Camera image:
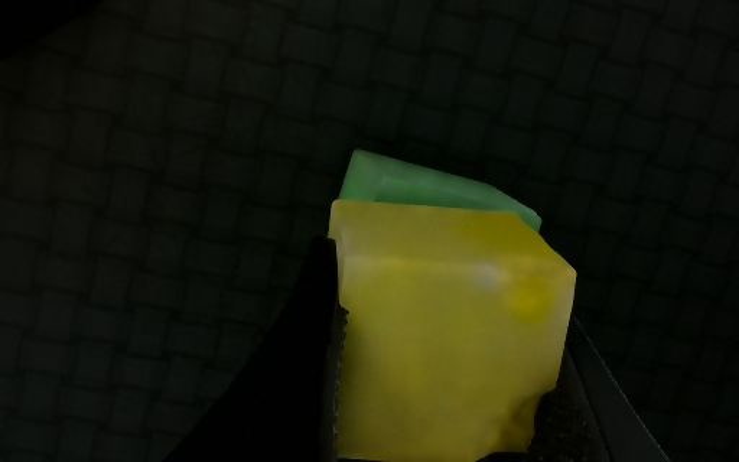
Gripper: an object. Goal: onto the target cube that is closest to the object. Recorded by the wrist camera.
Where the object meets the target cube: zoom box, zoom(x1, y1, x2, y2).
zoom(170, 20, 610, 460)
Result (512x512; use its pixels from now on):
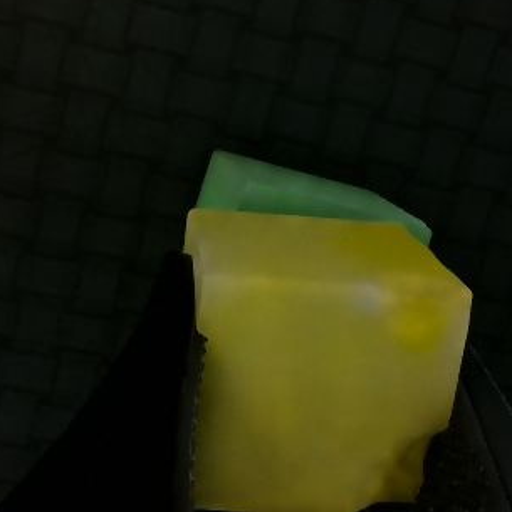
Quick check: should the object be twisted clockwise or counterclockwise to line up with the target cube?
clockwise
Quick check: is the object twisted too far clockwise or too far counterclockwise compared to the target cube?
counterclockwise
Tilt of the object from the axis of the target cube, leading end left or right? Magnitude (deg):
Right, 4.3 degrees
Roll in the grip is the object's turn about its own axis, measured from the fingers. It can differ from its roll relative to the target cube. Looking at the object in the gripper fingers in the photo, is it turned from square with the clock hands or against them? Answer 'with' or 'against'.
against
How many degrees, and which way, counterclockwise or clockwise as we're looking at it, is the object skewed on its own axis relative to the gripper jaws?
11.4 degrees counterclockwise
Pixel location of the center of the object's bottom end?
(285, 311)
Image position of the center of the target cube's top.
(312, 298)
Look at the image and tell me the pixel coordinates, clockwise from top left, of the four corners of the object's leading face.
(187, 205), (403, 221), (375, 408), (171, 397)
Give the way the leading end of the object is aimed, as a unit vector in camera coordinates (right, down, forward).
[-0.08, -0.28, 0.96]
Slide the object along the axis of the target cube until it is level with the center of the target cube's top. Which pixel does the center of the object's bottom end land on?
(280, 303)
